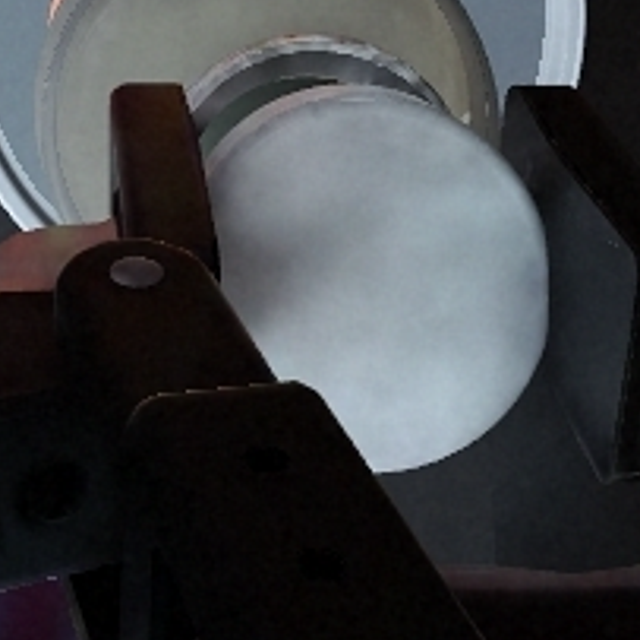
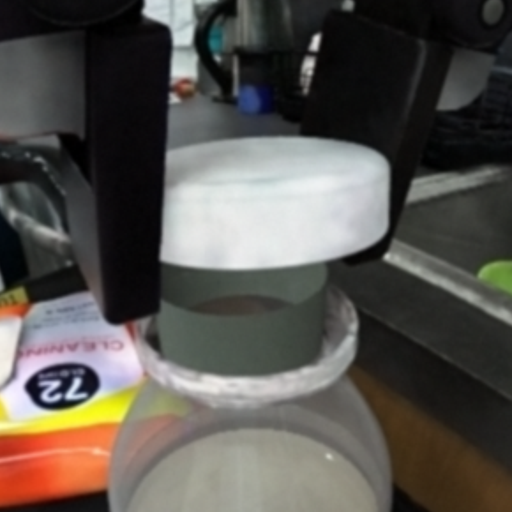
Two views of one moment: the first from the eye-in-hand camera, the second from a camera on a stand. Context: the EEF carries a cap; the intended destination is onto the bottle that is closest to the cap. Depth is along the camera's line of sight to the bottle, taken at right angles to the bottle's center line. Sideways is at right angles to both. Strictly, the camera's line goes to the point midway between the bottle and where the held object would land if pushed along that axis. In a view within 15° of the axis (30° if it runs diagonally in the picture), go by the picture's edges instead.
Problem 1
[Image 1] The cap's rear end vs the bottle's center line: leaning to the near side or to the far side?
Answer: near side
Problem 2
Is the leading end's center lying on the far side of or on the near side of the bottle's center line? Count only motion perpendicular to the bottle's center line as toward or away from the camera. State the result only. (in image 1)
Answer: far side
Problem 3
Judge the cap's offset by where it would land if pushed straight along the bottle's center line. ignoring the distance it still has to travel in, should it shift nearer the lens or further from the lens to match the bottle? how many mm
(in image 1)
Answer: nearer the lens, 2.6 mm
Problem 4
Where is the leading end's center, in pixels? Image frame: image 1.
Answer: x=351, y=266
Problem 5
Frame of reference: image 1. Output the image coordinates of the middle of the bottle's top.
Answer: x=317, y=205
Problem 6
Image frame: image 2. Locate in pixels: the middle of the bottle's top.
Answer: x=245, y=309
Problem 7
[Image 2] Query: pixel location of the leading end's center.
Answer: x=257, y=221
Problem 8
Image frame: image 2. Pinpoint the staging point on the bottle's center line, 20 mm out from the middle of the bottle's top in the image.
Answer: x=240, y=185
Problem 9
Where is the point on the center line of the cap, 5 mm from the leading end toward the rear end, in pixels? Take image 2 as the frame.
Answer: x=255, y=186
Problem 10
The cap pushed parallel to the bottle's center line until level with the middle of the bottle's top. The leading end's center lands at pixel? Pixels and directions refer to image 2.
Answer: x=259, y=313
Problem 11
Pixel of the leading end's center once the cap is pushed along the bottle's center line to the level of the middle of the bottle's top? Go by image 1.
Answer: x=329, y=227
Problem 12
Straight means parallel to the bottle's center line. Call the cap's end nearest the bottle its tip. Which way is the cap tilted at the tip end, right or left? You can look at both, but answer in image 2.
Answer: Right
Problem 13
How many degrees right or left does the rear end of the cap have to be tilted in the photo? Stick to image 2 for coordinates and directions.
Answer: 2° right.
